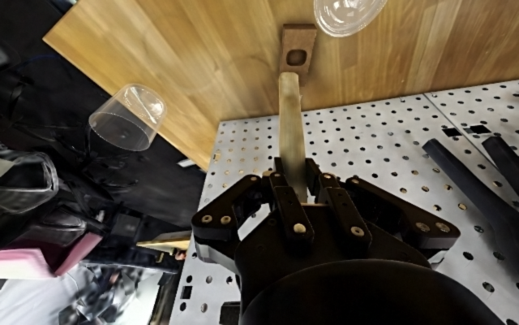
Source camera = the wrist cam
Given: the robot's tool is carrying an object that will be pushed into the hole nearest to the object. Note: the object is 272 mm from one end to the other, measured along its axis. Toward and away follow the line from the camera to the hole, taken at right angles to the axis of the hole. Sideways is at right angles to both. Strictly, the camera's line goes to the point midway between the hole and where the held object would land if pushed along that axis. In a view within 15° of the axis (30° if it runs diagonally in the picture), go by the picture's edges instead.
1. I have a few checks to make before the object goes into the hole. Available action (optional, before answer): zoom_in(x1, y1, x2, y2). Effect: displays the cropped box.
zoom_in(230, 50, 340, 160)
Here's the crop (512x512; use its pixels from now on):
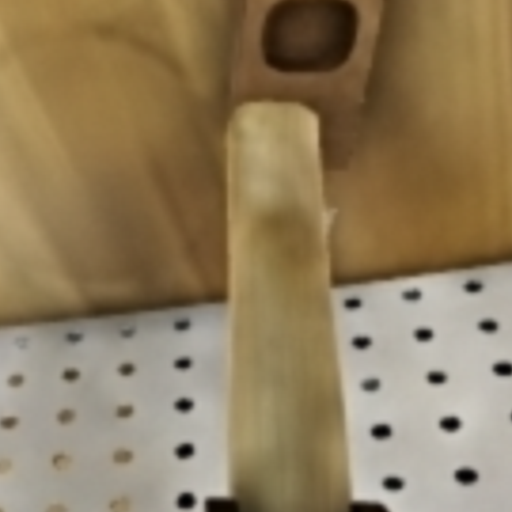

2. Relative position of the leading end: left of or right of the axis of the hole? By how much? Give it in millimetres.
left, 17 mm

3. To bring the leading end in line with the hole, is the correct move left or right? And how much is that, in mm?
right, 17 mm

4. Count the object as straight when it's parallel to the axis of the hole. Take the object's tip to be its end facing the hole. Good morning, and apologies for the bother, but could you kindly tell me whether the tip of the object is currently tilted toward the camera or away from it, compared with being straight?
Toward

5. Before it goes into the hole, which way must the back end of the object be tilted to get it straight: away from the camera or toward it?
The back end must be tilted 9° toward the camera.

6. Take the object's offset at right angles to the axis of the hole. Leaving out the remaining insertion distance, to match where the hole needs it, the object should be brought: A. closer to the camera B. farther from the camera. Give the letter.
A

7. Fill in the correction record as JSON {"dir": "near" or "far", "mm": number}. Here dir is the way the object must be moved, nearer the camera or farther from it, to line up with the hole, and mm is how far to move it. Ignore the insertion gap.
{"dir": "near", "mm": 9}

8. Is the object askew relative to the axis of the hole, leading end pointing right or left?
right

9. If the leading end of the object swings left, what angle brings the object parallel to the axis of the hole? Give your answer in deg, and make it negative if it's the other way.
+5
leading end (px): [271, 129]
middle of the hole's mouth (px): [309, 35]
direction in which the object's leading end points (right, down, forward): [0.05, -0.89, 0.46]
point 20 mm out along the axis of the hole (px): [316, 62]

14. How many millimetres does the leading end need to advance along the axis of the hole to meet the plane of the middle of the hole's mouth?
Unclear at this size: probably 12 to 42 mm. A closer look would settle it.
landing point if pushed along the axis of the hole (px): [263, 82]
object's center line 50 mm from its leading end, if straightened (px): [286, 218]
